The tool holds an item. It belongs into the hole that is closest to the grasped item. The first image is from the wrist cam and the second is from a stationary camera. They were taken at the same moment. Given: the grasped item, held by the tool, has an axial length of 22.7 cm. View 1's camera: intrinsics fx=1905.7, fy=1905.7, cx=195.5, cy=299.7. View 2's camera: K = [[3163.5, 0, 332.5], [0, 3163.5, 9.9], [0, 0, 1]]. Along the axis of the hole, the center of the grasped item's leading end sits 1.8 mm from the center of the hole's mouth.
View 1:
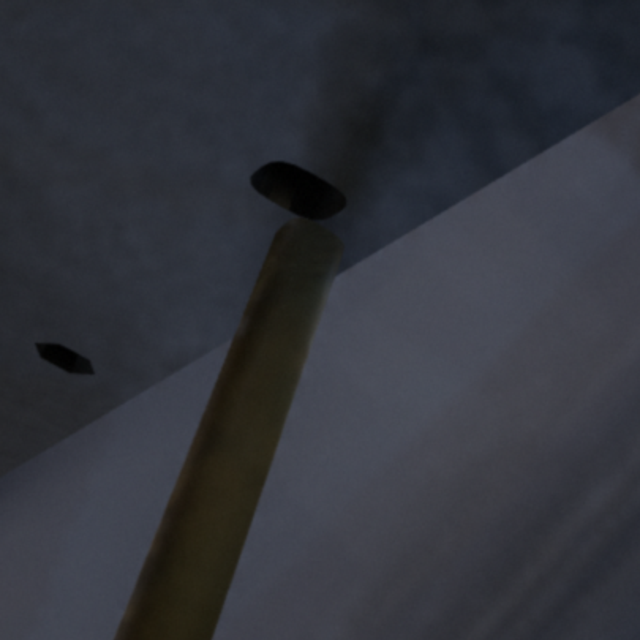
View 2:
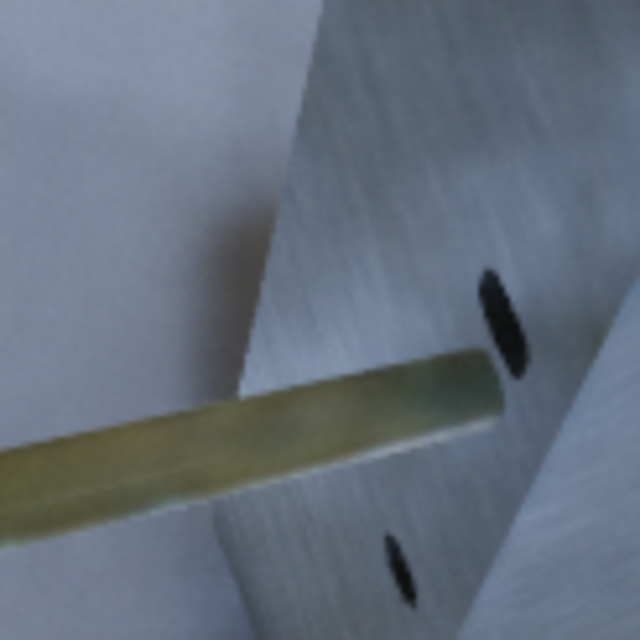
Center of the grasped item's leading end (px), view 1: (309, 242)
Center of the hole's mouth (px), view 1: (298, 191)
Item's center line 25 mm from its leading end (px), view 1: (182, 584)
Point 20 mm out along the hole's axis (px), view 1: (180, 482)
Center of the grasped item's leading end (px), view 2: (484, 387)
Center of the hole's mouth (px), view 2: (503, 323)
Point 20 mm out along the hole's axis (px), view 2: (140, 450)
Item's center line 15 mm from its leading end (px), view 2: (219, 449)
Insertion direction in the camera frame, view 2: [0.92, -0.29, 0.25]
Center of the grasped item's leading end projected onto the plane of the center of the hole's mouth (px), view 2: (516, 375)
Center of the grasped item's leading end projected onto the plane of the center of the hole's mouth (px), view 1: (319, 217)
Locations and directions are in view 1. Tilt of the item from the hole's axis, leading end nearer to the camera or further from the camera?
Further
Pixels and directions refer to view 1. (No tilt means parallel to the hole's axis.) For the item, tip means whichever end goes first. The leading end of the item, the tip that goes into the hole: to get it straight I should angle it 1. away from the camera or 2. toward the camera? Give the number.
2
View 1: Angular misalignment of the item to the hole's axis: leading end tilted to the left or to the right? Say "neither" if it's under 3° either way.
neither
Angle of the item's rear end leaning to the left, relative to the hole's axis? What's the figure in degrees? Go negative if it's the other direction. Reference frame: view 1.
-1
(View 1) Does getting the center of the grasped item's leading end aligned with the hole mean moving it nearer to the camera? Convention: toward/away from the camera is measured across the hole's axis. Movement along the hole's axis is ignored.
Yes
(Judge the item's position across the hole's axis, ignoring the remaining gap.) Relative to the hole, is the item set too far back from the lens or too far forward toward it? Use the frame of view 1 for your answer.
Too far back from the lens, 2.3 mm.
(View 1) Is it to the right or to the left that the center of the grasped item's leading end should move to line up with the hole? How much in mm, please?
Left, 1.8 mm
